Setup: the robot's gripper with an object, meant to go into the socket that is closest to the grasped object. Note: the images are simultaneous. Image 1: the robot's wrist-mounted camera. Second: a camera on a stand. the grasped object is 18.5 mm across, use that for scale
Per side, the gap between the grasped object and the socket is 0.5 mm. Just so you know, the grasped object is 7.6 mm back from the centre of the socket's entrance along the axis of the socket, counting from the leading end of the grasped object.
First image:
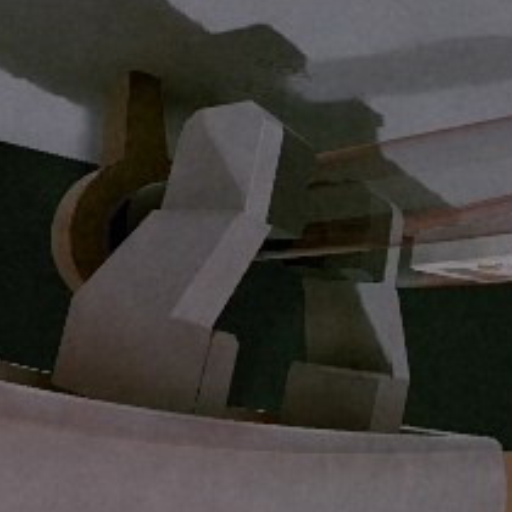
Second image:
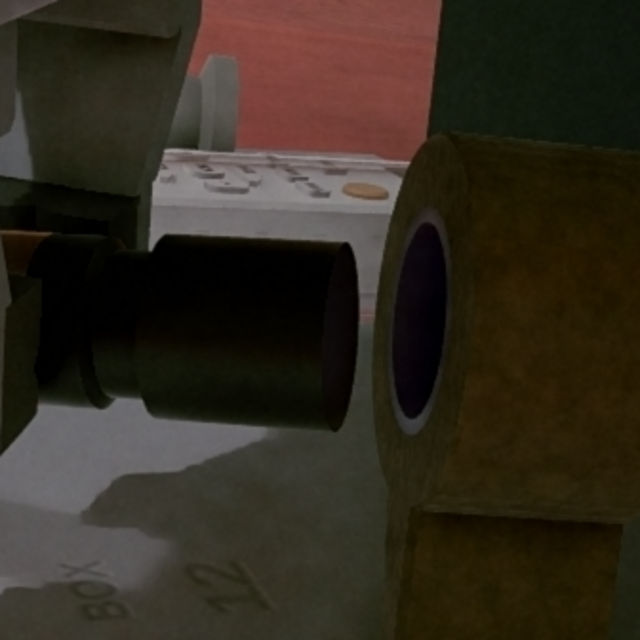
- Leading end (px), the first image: (159, 226)
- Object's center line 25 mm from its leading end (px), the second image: (98, 322)
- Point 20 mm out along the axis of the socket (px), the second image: (217, 303)
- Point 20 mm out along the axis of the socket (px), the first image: (184, 234)
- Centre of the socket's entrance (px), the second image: (418, 320)
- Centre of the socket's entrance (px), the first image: (149, 237)
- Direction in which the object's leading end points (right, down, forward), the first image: [-0.77, 0.17, 0.62]
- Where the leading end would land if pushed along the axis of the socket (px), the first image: (147, 227)
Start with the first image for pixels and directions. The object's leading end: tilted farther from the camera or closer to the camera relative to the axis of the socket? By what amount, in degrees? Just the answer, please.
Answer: Closer, 23 deg
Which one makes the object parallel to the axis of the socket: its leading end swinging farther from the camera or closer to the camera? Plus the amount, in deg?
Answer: Farther, 23 deg
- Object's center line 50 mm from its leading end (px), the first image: (366, 197)
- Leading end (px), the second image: (341, 337)
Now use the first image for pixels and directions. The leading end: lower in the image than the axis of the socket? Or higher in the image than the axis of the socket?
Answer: Higher
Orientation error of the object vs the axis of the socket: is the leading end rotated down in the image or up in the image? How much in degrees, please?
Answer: Down, 1 deg
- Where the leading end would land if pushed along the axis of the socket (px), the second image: (417, 343)
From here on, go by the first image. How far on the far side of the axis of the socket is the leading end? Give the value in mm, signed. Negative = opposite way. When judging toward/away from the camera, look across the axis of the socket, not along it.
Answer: -0.4
